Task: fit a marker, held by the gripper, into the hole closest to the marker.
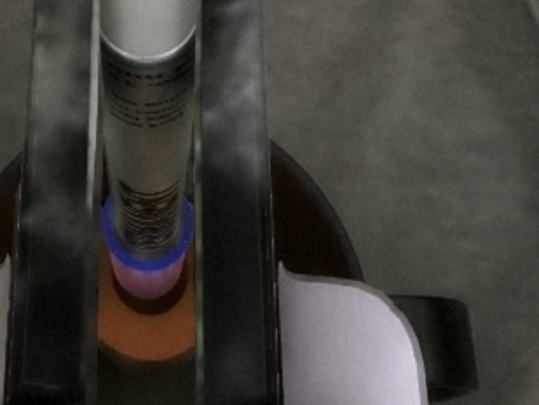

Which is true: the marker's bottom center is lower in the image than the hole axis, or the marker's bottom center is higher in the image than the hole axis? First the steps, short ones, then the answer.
Bottom at (147, 259), hole at (149, 271)
Gap along the axis ≈ 1.5 mm
Pushed straight in, it lands at (147, 261)
Its miss has a component of 10.0 px up in the image
Scale that way ≈ 4.98 px/mm
Offset = 10.0 / 4.98 = 2.0 mm
Answer: higher

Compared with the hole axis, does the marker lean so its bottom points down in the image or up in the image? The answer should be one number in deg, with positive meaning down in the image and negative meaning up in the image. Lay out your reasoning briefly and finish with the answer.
Bottom at (147, 259)
50 mm back along its center line: (147, 216)
If it were straight, that would be at (148, 216)
The difference has a component of 0.1 px down in the image
At about 5.82 px/mm, that's 0.1 / 5.82 = 0.0 mm
Its upper end leans asin(0.0 / 50) = 0° that way
Answer: 0

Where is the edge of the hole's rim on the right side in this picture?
(188, 270)
